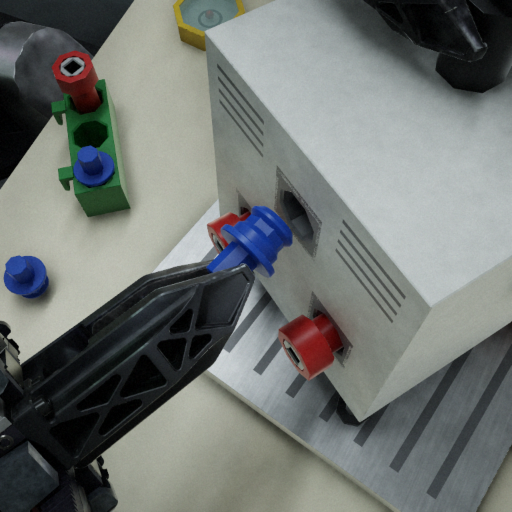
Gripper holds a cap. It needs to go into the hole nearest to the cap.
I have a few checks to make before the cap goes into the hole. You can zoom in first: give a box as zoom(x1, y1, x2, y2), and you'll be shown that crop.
zoom(180, 130, 380, 330)
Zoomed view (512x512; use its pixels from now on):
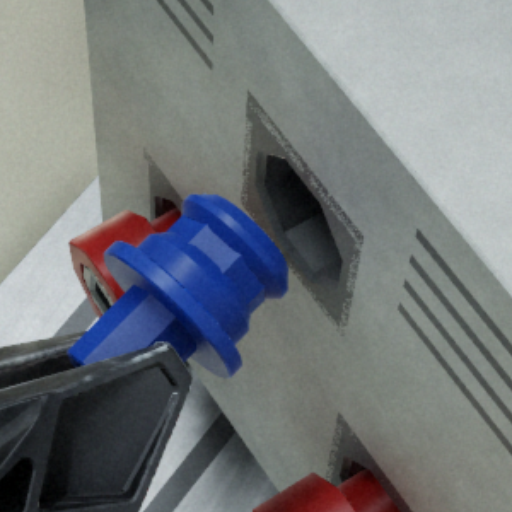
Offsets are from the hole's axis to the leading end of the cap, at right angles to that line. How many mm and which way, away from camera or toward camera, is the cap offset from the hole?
9.2 mm toward the camera.
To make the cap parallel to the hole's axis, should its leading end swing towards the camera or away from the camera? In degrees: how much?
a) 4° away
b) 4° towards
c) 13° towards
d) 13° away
a
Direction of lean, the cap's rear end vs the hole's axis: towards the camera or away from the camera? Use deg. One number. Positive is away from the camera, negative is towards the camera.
4
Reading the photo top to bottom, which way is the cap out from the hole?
Toward the top
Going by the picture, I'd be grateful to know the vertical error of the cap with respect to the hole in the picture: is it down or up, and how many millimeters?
Up, 1.6 mm
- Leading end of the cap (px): [247, 233]
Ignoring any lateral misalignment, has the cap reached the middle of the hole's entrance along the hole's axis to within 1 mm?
No
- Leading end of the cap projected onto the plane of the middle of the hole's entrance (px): [313, 198]
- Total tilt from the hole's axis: 17°
